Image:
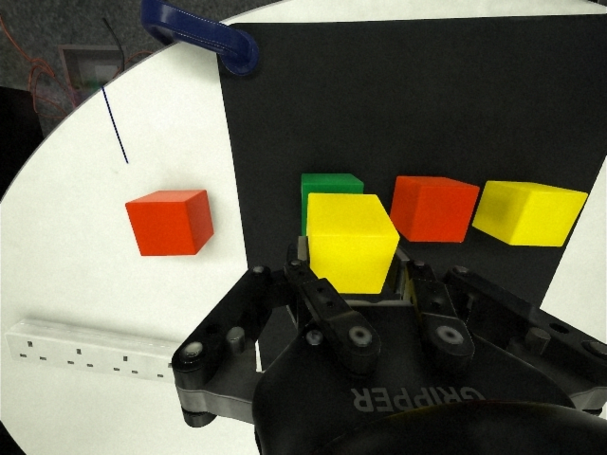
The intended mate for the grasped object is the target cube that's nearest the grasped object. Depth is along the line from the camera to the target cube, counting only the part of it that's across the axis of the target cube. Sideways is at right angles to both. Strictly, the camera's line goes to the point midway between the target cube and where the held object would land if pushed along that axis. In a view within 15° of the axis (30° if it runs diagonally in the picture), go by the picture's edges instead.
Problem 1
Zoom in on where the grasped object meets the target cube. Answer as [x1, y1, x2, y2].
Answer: [240, 150, 390, 300]
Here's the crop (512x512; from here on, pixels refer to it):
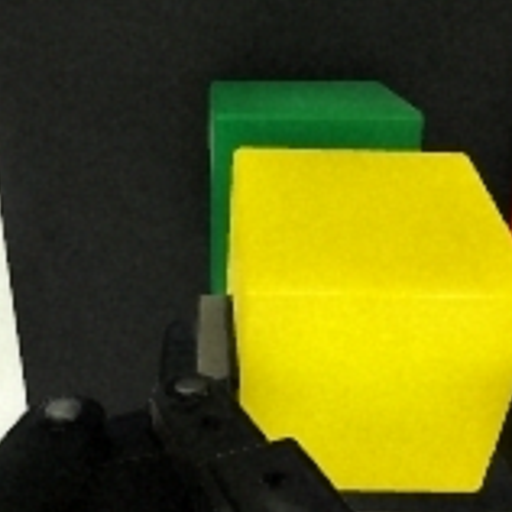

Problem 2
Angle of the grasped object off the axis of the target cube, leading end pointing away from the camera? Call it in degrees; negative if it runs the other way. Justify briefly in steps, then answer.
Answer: Leading end at (337, 244)
30 mm back along its center line: (358, 330)
If it were straight, that would be at (363, 298)
The difference has a component of 30.0 px away from the camera
At about 4.59 px/mm, that's 30.0 / 4.59 = 6.5 mm
Its rear end leans asin(6.5 / 30) = 13° that way, so its leading end points toward the camera
So: -13

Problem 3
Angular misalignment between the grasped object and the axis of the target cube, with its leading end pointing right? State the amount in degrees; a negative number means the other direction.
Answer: 7

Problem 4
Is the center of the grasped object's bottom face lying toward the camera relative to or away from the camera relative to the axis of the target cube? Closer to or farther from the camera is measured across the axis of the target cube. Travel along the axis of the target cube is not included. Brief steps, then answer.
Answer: Leading end at (337, 244), target cube at (314, 214)
Gap along the axis ≈ 13.6 mm
Pushed straight on, it lands at (328, 225)
Its miss has a component of 15.3 px away from the camera
Scale that way ≈ 3.85 px/mm
Offset = 15.3 / 3.85 = 4.0 mm
So: away

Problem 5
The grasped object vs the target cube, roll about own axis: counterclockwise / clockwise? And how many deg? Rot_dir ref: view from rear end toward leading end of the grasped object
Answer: clockwise, 1°

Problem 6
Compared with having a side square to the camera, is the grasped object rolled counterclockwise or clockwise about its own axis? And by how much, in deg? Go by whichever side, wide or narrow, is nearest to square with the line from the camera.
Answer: clockwise, 18°

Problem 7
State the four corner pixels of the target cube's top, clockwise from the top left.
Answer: (212, 112), (426, 111), (406, 307), (212, 308)

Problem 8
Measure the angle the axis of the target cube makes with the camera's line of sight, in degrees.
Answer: 20°

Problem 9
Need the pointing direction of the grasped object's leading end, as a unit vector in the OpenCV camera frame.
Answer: [-0.01, -0.59, 0.81]

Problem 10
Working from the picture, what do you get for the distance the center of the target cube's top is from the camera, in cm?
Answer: 19.2 cm

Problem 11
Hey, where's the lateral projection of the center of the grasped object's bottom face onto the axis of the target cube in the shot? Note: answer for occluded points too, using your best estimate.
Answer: (322, 233)

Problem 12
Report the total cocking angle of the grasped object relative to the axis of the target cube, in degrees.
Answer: 14°
